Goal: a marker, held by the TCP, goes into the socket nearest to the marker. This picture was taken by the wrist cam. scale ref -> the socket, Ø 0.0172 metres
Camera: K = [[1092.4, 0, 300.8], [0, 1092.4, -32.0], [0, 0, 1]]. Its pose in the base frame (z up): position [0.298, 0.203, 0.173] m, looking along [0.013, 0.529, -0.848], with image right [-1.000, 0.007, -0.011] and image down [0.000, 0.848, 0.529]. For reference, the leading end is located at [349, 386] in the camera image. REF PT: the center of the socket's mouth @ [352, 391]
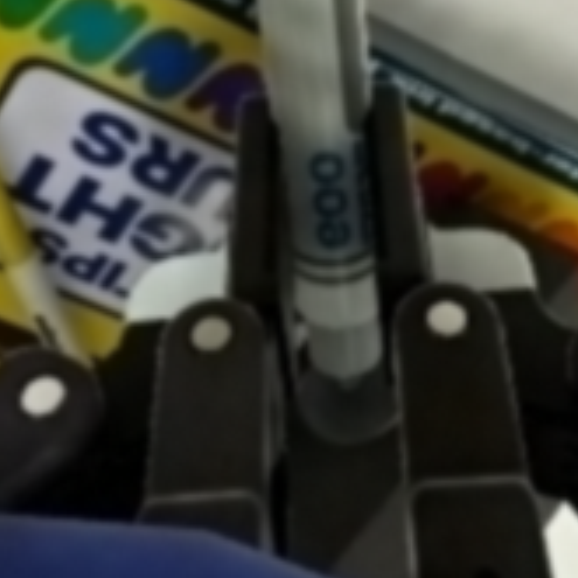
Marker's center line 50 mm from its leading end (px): [322, 122]
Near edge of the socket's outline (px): [365, 436]
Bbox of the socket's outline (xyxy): [300, 347, 405, 439]
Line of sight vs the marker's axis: 45°
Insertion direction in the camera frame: [0.20, 0.83, 0.52]
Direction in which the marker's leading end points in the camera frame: [0.10, 0.91, 0.40]
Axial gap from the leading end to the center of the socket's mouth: 0.7 mm
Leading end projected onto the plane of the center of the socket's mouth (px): [350, 389]
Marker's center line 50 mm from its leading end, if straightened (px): [285, 156]
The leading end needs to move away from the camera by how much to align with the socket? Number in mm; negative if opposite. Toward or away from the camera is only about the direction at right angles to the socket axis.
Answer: -0.5
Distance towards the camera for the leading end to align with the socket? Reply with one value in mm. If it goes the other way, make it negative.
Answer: +0.5
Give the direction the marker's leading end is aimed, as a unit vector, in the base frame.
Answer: [-0.09, 0.99, 0.14]
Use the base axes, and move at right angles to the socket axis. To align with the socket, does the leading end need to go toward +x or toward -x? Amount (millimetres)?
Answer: -x, 0.4 mm
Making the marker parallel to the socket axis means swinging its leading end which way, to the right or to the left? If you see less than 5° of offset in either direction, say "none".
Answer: Right
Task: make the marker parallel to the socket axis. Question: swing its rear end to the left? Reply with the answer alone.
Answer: Yes
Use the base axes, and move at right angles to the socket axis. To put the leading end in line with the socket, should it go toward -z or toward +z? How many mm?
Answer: +z, 0.4 mm
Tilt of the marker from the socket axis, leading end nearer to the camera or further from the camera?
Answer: Nearer
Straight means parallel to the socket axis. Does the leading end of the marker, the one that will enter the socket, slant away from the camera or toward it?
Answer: toward
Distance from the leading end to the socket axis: 0.5 mm
